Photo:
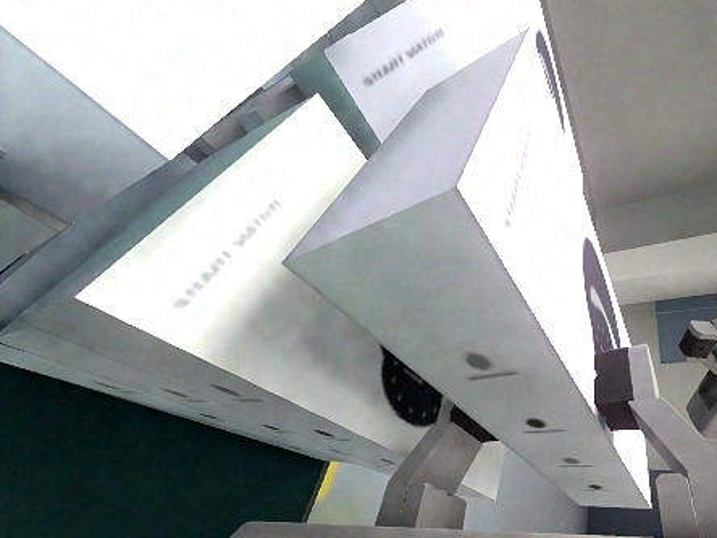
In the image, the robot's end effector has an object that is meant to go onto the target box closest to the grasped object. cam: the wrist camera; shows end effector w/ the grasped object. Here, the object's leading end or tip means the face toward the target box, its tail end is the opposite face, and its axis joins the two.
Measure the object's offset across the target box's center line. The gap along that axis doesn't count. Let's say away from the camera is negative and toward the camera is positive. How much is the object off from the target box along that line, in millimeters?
-12.0 mm

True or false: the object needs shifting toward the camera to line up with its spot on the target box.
True

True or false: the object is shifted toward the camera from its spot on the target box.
False

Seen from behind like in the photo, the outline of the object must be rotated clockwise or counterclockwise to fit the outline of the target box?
counterclockwise

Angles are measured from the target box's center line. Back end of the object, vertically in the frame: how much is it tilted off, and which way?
4.5°, up
